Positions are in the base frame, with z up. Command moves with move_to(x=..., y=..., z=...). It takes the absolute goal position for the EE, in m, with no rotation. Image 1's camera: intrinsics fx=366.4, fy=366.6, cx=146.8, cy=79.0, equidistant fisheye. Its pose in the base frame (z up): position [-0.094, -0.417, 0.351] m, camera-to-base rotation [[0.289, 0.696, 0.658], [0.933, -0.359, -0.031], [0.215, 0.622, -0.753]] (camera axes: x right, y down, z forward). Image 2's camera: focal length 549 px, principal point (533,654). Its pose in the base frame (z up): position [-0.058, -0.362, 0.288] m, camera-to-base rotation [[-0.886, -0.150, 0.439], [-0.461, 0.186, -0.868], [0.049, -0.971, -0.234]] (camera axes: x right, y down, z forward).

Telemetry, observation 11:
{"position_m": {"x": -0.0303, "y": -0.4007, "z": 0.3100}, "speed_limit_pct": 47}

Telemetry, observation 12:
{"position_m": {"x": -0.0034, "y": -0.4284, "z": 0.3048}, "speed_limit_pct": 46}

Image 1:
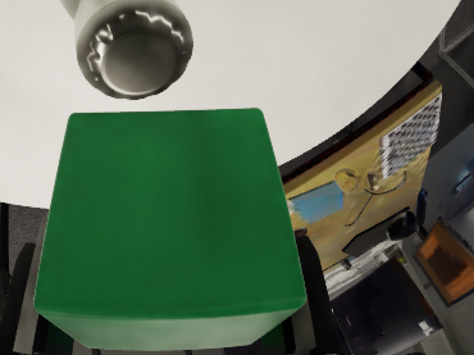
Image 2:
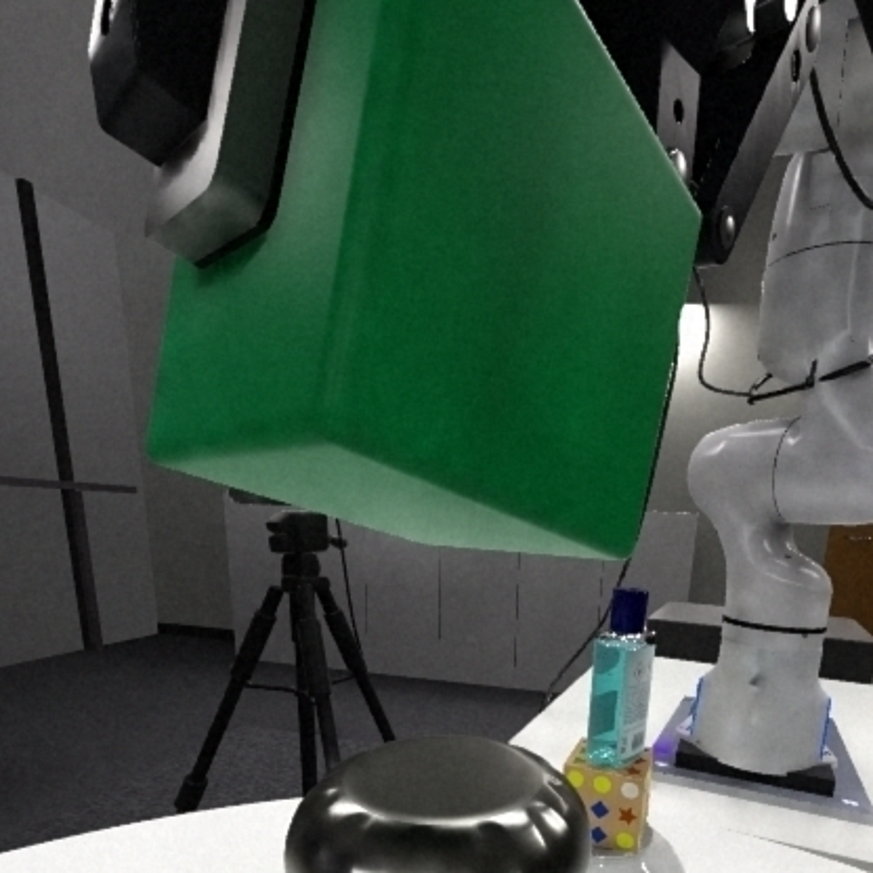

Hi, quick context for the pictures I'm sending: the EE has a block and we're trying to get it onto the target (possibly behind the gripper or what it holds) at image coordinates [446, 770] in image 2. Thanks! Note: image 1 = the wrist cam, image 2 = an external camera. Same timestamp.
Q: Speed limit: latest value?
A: 46%

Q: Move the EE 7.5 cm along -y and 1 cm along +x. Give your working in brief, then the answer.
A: Now at {"x": -0.0034, "y": -0.4284, "z": 0.3048}
Move by {"x": 0.0100, "y": -0.0750, "z": 0.0000}
x: -0.0034 + 0.0100 = 0.0066
y: -0.4284 - 0.0750 = -0.5034
z: 0.3048 + 0.0000 = 0.3048
So: move_to(x=0.0066, y=-0.5034, z=0.3048)

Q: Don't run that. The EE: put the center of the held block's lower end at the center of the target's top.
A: move_to(x=-0.0145, y=-0.4254, z=0.2698)

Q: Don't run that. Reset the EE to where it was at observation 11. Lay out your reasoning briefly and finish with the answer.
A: Now at {"x": -0.0034, "y": -0.4284, "z": 0.3048}
Move by {"x": -0.0269, "y": 0.0277, "z": 0.0052}
x: -0.0034 - 0.0269 = -0.0303
y: -0.4284 + 0.0277 = -0.4007
z: 0.3048 + 0.0052 = 0.3100
So: move_to(x=-0.0303, y=-0.4007, z=0.3100)
